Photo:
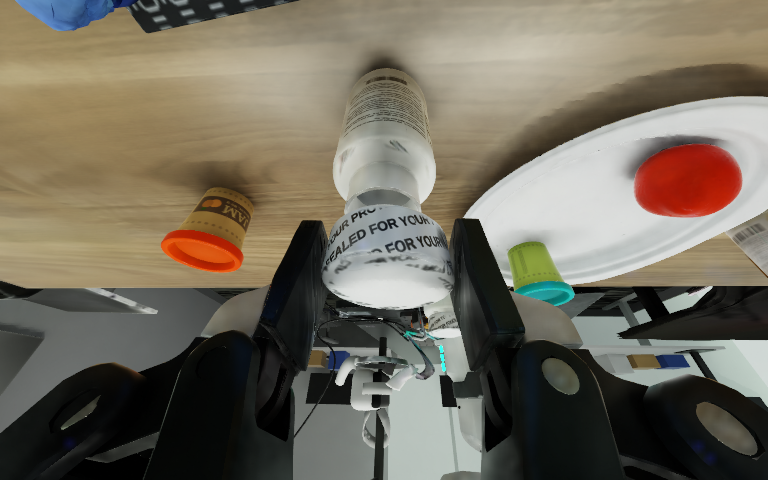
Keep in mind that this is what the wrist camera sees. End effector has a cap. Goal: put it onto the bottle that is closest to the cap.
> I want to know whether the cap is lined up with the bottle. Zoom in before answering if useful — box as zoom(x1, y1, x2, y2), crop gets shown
zoom(280, 90, 500, 310)
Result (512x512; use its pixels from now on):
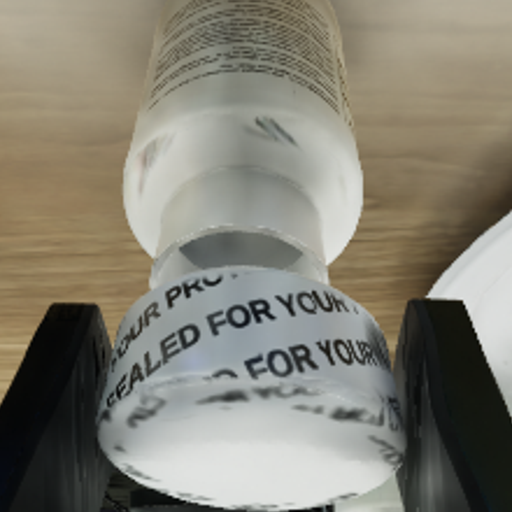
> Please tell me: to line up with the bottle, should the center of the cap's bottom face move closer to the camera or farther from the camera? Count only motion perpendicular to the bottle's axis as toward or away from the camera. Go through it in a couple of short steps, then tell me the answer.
Leading end at [251, 353], bottle at [239, 292]
Gap along the axis ≈ 17.4 mm
Pushed straight on, it lands at [252, 264]
Its miss has a component of 28.1 px closer to the camera
Scale that way ≈ 4.02 px/mm
Offset = 28.1 / 4.02 = 7.0 mm
=> Farther
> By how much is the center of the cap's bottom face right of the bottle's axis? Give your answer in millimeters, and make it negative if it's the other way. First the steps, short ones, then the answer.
Leading end at [251, 353], bottle at [239, 292]
Gap along the axis ≈ 17.4 mm
Pushed straight on, it lands at [252, 264]
Its miss has a component of 12.7 px right
Scale that way ≈ 5.99 px/mm
Offset = 12.7 / 5.99 = 2.1 mm
=> 2.1
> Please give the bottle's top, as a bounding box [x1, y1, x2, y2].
[149, 225, 329, 344]
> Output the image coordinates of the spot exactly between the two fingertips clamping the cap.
[253, 351]
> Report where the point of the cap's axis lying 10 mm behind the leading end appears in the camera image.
[249, 414]
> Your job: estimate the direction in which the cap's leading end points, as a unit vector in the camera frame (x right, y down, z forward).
[0.04, -0.81, 0.59]
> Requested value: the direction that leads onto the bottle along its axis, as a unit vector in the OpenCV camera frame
[0.02, -0.82, 0.57]
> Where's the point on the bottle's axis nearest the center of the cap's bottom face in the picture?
[236, 378]
